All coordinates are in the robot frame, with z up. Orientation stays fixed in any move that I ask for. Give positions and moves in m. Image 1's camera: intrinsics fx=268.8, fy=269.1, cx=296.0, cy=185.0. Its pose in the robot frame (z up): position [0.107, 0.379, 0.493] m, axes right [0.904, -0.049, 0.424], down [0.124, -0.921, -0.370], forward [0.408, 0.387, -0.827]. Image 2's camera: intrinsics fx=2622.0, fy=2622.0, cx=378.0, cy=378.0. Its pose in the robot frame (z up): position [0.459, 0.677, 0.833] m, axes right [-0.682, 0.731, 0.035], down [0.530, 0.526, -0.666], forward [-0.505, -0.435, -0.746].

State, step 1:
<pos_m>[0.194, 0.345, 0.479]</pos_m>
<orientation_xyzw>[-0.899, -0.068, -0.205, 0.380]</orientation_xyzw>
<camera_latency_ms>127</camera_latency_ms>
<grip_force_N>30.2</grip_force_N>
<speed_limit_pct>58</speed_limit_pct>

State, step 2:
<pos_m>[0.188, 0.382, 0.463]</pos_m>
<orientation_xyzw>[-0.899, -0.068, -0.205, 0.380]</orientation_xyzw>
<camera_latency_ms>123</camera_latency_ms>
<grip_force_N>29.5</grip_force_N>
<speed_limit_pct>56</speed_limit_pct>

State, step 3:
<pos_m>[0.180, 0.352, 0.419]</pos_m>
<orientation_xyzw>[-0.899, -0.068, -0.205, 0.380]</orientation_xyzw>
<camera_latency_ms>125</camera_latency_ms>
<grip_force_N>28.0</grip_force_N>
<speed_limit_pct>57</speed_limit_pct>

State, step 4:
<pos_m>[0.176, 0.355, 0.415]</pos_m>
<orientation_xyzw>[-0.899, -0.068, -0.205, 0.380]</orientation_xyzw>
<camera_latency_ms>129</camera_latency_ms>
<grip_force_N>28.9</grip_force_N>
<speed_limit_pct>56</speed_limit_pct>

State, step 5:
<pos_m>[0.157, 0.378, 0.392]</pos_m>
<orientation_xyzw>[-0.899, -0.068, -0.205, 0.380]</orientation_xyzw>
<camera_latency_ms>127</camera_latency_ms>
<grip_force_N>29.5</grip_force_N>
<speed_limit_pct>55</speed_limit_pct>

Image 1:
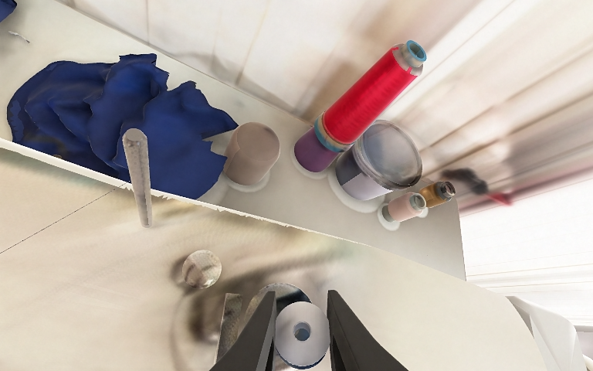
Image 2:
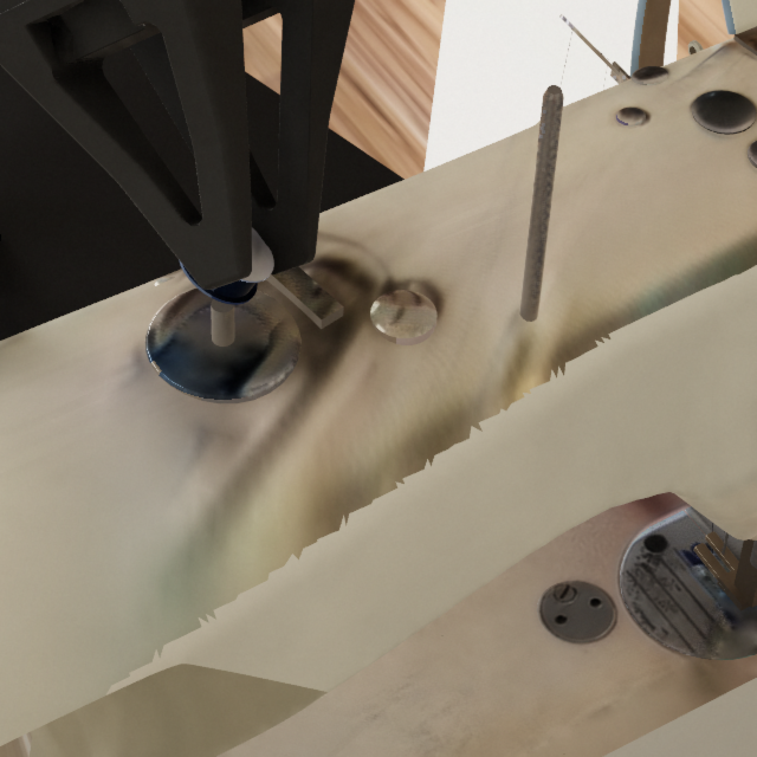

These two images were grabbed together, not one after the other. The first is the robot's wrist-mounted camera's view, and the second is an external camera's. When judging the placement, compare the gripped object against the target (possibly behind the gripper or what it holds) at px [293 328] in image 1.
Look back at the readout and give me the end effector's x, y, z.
[0.157, 0.378, 0.392]

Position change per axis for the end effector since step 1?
[-0.037, 0.033, -0.087]

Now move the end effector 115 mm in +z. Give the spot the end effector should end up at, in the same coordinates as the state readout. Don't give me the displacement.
[0.157, 0.378, 0.507]
